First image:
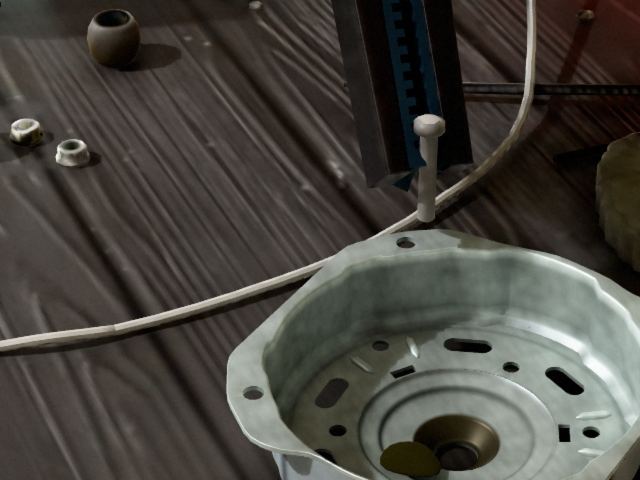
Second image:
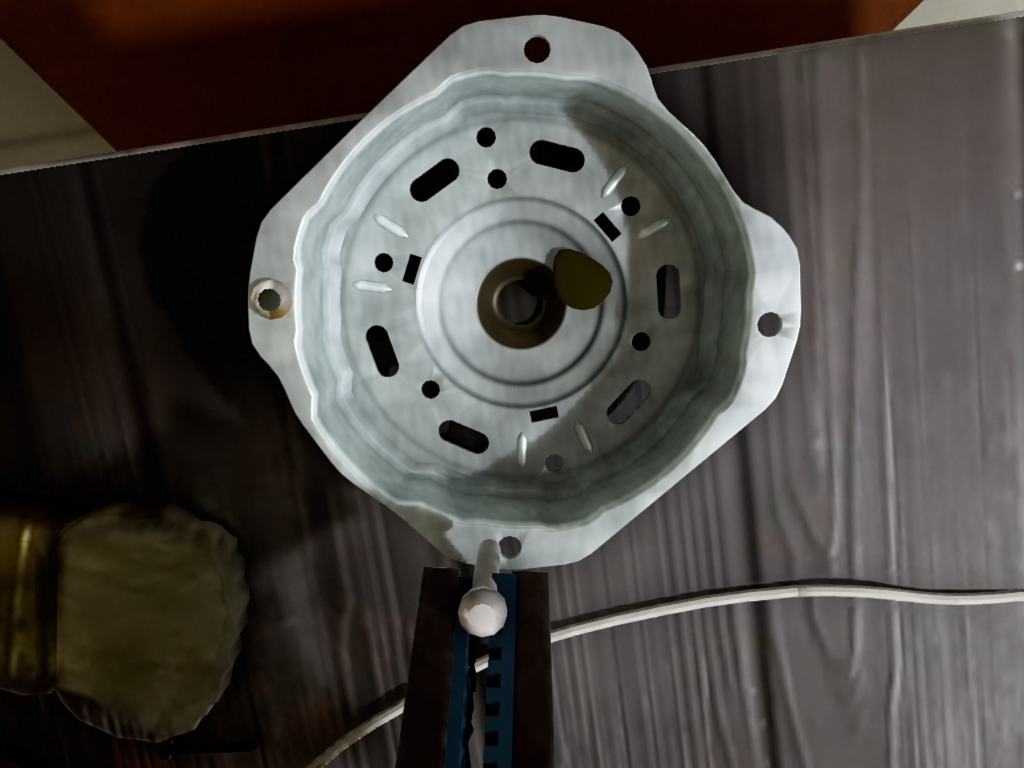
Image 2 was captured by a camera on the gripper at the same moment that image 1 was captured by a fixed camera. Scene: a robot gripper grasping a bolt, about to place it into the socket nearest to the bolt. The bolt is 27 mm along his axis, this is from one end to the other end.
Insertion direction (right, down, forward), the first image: [0.01, 0.81, 0.58]
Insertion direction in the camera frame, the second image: [0.00, -0.16, 0.99]
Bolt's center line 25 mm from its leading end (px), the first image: (429, 128)
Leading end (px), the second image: (489, 548)

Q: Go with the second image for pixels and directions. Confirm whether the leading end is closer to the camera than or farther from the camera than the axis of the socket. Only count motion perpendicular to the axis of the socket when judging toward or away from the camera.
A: Closer

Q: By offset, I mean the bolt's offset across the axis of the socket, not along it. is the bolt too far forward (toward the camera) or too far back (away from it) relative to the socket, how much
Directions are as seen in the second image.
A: too far forward, 2.9 mm

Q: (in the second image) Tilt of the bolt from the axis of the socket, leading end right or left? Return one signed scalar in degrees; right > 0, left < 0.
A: 1
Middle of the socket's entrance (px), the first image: (406, 242)
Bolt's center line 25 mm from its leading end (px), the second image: (482, 609)
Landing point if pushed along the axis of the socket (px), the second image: (490, 532)
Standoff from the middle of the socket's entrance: 8.2 mm

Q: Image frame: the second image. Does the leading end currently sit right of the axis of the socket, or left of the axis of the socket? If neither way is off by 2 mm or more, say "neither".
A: Left

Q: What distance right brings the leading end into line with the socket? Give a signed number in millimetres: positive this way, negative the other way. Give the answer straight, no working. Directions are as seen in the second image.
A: 3.8
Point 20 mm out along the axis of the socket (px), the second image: (509, 592)
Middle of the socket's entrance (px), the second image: (509, 547)
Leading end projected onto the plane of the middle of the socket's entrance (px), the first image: (425, 247)
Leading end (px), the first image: (425, 218)
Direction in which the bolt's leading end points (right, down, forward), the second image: [0.01, -0.16, 0.99]
